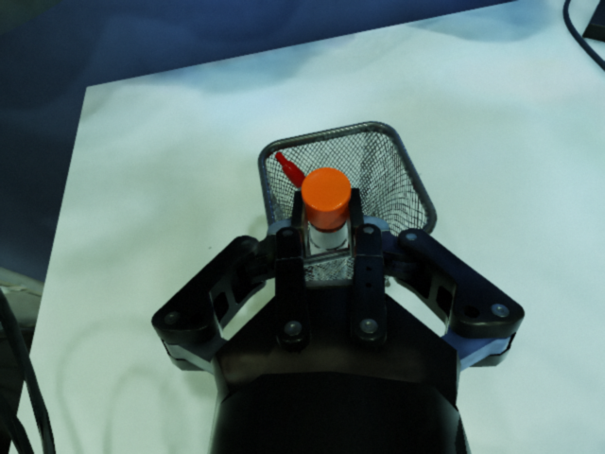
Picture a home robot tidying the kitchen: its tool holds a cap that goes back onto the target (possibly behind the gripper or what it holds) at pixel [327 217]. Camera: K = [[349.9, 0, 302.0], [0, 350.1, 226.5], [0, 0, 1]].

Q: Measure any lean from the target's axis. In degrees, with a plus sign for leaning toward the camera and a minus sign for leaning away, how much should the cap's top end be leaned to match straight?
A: -10°

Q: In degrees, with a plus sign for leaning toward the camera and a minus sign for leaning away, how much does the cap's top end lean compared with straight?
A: +10°

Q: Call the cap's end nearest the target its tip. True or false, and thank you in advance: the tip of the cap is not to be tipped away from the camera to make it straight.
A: True
